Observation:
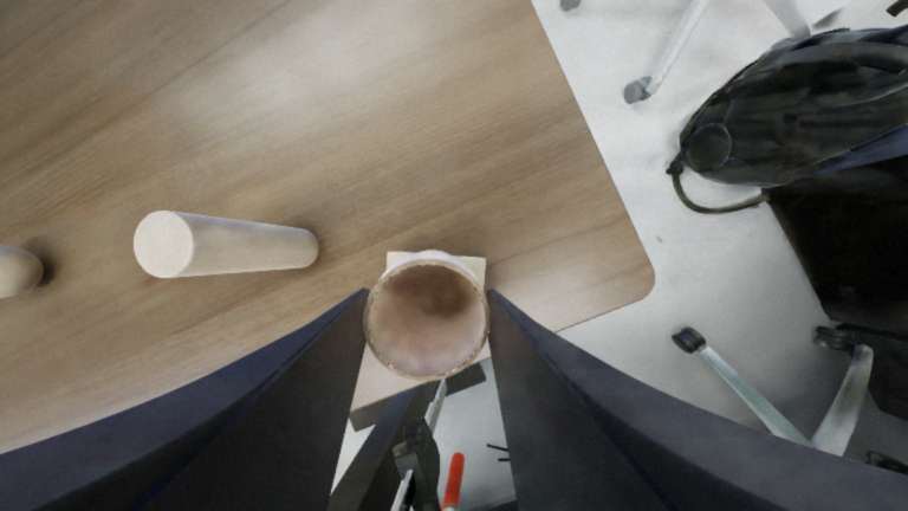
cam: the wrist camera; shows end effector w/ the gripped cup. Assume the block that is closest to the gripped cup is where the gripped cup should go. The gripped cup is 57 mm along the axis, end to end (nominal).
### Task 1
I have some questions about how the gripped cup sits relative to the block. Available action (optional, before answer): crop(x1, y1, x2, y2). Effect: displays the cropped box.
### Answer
crop(370, 140, 580, 350)
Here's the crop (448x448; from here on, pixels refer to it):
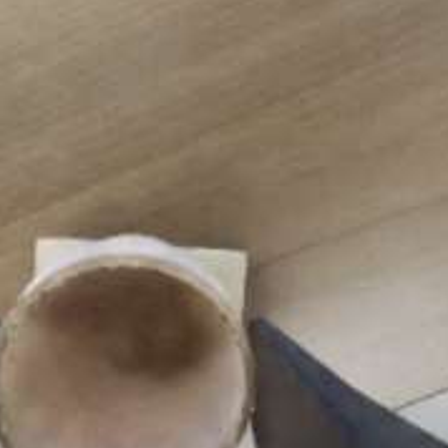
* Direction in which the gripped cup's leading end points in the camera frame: [-0.05, -0.12, 0.99]
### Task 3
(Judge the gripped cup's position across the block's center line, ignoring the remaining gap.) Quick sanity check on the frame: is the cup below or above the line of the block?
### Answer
Below
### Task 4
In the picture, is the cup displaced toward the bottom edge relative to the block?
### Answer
Yes
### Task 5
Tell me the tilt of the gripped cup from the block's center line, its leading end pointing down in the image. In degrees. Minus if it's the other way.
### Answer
-6
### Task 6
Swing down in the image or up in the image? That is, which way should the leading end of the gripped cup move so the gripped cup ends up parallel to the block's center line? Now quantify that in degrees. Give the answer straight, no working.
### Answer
6° down
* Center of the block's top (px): (136, 296)
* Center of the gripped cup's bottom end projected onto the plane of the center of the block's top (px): (137, 306)
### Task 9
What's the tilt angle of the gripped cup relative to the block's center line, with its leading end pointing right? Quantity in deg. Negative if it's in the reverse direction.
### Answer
-10
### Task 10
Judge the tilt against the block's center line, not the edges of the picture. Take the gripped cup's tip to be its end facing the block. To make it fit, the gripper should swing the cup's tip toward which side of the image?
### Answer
Right
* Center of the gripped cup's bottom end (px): (131, 311)
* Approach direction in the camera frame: [0.11, -0.01, 0.99]
